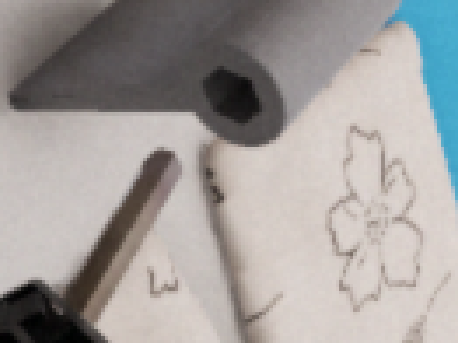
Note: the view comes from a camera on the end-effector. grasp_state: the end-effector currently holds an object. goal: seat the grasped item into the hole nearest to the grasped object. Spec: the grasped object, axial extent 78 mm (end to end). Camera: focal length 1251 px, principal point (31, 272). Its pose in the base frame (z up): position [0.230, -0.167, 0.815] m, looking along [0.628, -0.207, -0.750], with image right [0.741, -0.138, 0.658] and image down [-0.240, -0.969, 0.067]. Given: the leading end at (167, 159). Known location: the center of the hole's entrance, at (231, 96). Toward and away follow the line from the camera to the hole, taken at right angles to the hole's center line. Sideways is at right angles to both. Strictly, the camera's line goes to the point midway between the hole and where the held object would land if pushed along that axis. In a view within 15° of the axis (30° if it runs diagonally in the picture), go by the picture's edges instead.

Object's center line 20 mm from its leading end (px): (115, 247)
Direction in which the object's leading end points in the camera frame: [0.45, -0.73, 0.52]
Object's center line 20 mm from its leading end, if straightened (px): (93, 233)
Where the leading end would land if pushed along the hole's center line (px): (235, 90)
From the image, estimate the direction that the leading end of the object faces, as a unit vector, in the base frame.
[0.83, 0.53, -0.14]
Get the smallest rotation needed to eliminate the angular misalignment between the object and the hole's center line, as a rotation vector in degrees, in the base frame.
[3, -7, -9]
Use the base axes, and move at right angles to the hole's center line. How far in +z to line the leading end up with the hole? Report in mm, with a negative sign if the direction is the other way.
-1.3
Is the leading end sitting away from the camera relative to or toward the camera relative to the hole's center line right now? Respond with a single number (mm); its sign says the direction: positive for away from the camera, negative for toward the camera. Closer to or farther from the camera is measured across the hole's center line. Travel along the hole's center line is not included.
-1.7
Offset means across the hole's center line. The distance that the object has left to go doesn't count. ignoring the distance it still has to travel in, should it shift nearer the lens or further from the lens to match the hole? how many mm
further from the lens, 1.7 mm
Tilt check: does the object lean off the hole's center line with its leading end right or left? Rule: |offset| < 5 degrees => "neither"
Left
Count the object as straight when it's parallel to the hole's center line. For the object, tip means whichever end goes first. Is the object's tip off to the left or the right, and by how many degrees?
The left, 11°
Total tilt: 12 degrees
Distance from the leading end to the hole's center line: 1.7 mm
